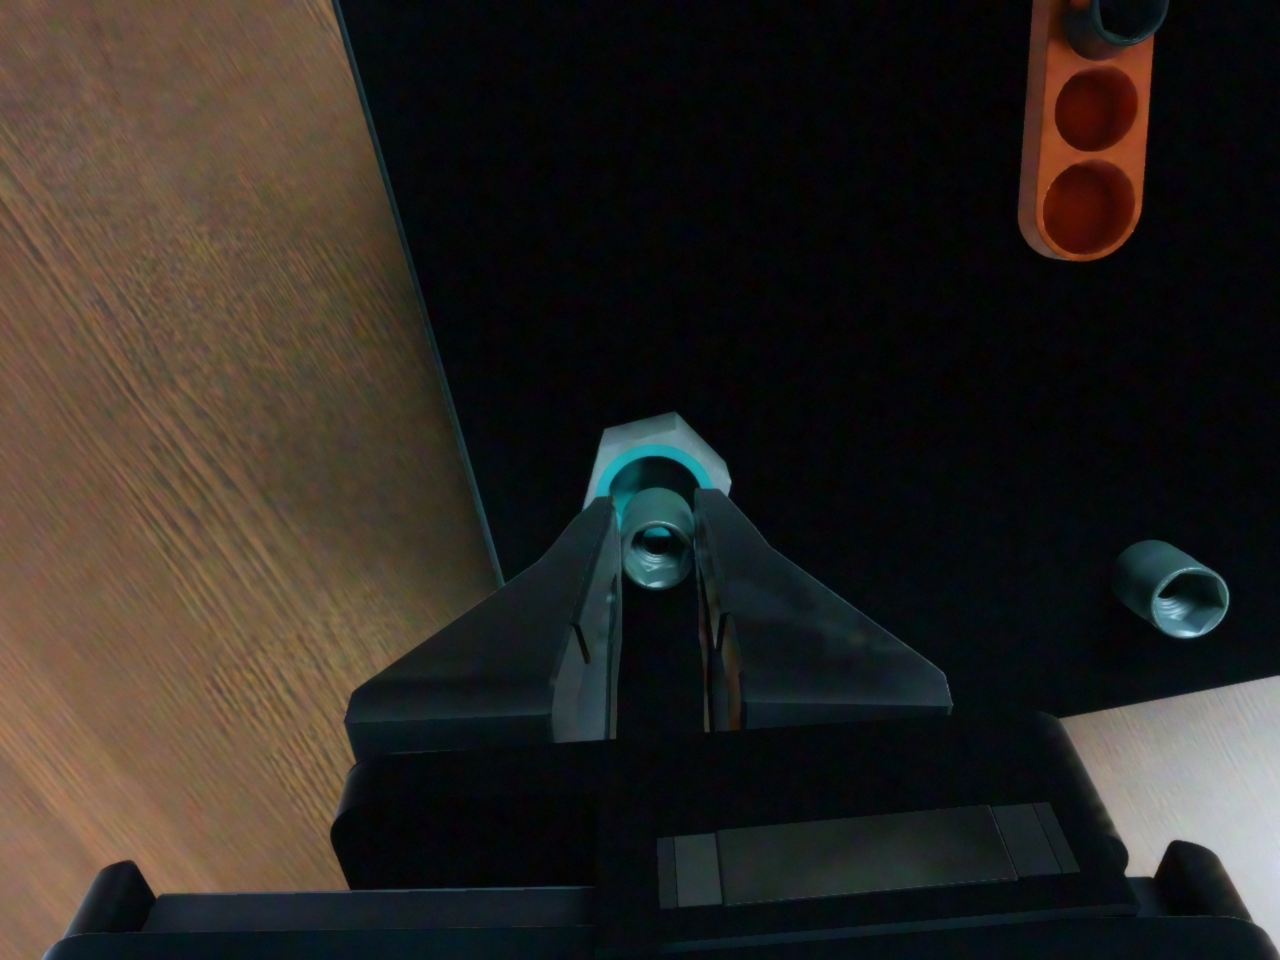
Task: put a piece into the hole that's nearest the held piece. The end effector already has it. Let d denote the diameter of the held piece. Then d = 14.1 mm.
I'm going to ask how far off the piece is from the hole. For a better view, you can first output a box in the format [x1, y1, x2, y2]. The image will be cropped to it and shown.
[550, 400, 800, 650]
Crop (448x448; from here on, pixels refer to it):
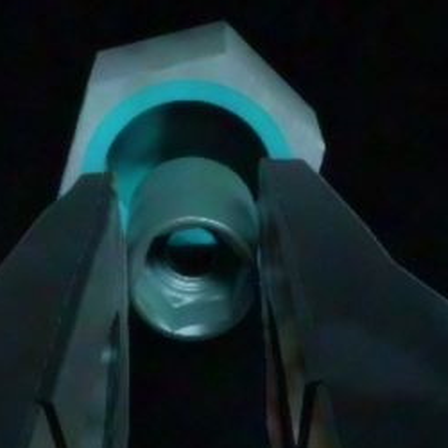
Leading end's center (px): (191, 216)
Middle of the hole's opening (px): (187, 184)
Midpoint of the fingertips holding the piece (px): (191, 224)
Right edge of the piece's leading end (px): (255, 218)
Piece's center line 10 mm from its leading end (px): (191, 248)
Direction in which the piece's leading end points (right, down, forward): [0.02, -0.29, 0.96]
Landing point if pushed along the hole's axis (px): (191, 212)
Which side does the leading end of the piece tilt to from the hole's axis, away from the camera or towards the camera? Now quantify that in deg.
3 degrees towards
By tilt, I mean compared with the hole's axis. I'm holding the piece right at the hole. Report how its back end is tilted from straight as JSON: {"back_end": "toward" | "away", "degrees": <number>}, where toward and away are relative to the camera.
{"back_end": "away", "degrees": 3}
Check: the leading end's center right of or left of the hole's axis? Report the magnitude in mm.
0.5 mm right
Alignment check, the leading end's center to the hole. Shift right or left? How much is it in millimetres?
0.5 mm left
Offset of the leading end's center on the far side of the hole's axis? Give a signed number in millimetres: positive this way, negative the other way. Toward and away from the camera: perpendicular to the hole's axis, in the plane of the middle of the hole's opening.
+3.2
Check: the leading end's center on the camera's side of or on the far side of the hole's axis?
Far side
